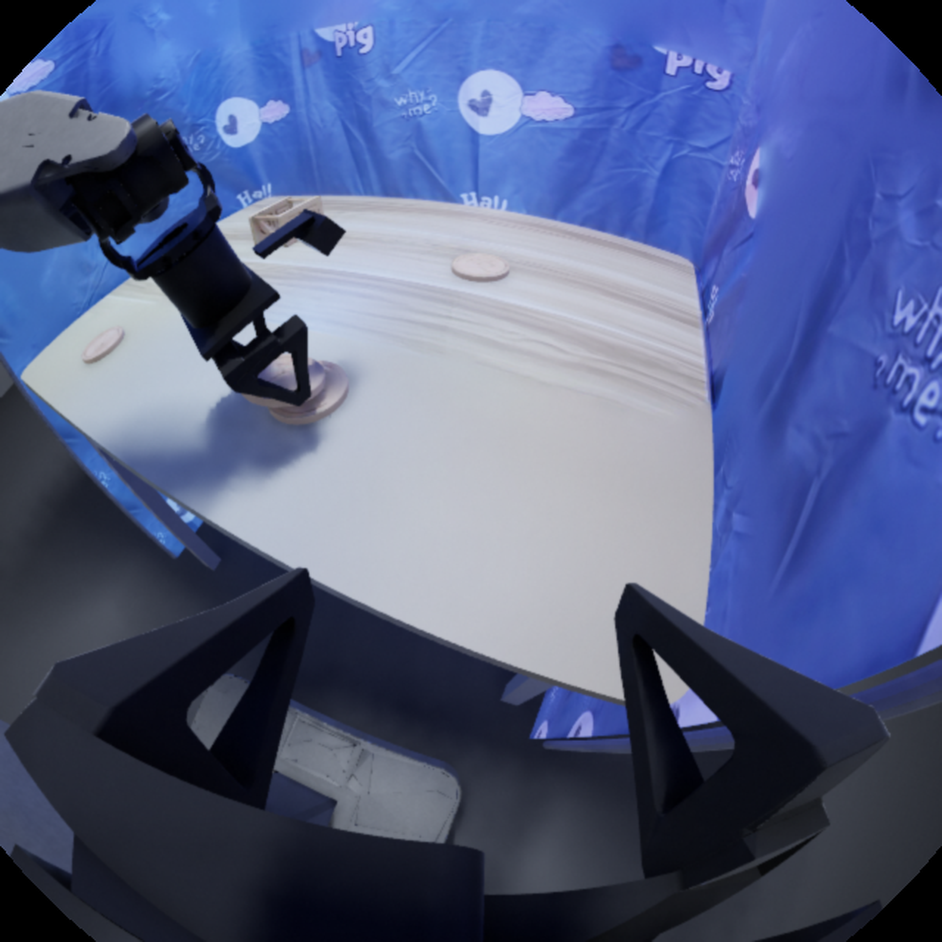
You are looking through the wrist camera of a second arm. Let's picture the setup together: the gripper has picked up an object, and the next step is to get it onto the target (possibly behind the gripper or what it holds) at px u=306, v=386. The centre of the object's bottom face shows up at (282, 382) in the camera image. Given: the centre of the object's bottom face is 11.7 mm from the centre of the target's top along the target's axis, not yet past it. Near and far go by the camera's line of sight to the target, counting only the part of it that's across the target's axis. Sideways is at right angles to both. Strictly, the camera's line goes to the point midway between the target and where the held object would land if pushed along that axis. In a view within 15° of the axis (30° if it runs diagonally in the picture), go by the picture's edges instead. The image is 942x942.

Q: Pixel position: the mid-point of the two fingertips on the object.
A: (284, 379)

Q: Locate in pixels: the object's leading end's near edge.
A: (290, 406)

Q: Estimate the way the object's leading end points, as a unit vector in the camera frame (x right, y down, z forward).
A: [-0.21, 0.72, 0.66]

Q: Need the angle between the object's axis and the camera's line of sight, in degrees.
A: 59 deg

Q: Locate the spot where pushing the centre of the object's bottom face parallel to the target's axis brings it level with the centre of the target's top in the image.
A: (285, 392)

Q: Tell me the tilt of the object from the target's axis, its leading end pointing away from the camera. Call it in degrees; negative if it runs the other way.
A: -5

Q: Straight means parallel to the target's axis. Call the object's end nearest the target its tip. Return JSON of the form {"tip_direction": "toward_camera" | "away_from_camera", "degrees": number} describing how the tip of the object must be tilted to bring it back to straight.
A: {"tip_direction": "away_from_camera", "degrees": 5}

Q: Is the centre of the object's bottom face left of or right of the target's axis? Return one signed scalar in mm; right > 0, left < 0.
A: -19

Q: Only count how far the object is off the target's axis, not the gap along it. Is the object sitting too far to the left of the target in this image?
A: Yes
